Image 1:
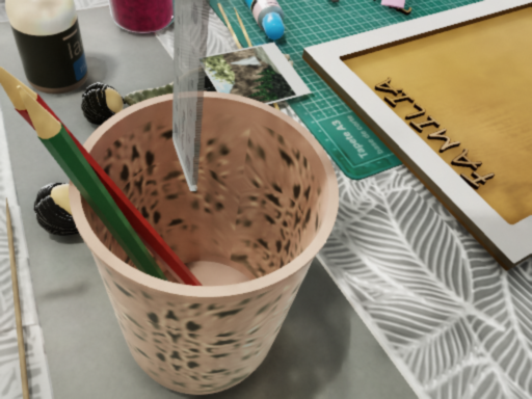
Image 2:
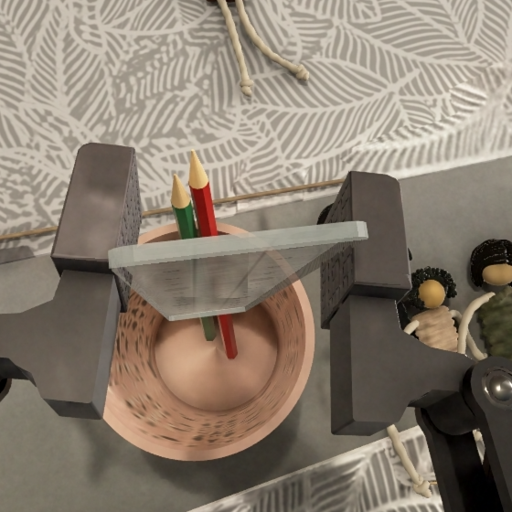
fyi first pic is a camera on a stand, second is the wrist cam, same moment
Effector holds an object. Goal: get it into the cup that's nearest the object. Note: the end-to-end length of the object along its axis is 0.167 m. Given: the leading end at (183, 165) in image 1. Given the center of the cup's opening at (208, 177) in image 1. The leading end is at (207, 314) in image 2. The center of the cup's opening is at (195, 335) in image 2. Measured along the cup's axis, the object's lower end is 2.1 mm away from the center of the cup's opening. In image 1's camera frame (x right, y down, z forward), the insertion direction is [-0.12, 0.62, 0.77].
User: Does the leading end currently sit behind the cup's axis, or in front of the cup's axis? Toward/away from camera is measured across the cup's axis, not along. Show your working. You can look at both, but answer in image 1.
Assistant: Leading end at (183, 165), cup at (208, 177)
Gap along the axis ≈ 2.1 mm
Pushed straight in, it lands at (183, 169)
Its miss has a component of 7.2 px away from the viewer
Scale that way ≈ 2.13 px/mm
Offset = 7.2 / 2.13 = 3.4 mm
Final answer: Behind
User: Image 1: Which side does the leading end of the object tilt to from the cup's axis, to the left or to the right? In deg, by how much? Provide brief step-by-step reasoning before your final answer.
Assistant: Leading end at (183, 165)
50 mm back along its center line: (189, 31)
If it were straight, that would be at (182, 41)
The difference has a component of 5.9 px to the right
At about 3.67 px/mm, that's 5.9 / 3.67 = 1.6 mm
Its back end leans asin(1.6 / 50) = 2° that way, so its leading end points to the left
Final answer: 2 degrees left
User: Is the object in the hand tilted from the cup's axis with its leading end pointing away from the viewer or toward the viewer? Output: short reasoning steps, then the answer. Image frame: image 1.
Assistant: If it were straight, the object would be seen about 42° from end-on
It's seen about 49° from end-on
Its back end leans 49 - 42 = 7° away from the viewer, so its leading end points toward the viewer
Final answer: Toward
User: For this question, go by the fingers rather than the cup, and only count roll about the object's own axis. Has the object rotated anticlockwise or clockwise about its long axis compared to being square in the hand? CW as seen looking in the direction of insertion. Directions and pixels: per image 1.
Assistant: Anticlockwise
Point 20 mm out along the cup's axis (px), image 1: (210, 136)
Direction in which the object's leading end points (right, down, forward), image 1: [-0.14, 0.70, 0.70]
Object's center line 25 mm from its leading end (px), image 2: (208, 310)
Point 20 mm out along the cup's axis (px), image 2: (190, 332)
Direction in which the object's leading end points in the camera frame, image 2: [-0.11, 0.16, 0.98]
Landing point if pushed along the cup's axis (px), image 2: (207, 314)
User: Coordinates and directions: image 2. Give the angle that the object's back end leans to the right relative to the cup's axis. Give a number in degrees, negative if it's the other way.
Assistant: 6
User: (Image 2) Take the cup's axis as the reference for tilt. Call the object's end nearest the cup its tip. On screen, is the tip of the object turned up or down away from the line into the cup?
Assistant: up
